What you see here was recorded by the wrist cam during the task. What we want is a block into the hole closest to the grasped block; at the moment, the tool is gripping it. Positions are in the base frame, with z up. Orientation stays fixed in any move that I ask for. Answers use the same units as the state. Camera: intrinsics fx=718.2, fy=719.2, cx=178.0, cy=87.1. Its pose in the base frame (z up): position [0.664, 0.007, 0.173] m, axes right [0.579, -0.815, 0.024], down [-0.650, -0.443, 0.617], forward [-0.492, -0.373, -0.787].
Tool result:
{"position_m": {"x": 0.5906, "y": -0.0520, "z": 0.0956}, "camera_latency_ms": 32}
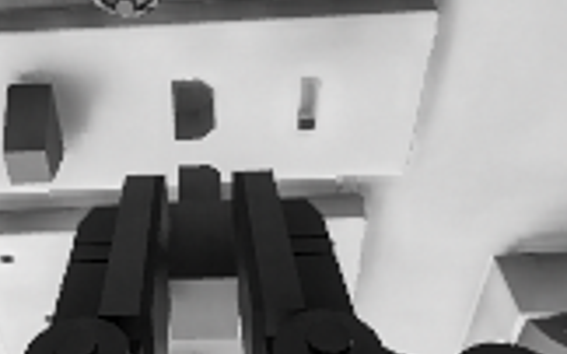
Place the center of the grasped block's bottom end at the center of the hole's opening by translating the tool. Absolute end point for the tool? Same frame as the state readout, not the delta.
{"x": 0.5876, "y": -0.0543, "z": 0.0657}
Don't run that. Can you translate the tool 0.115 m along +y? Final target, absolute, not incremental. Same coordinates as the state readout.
{"x": 0.5906, "y": 0.0630, "z": 0.0956}
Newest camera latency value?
32 ms
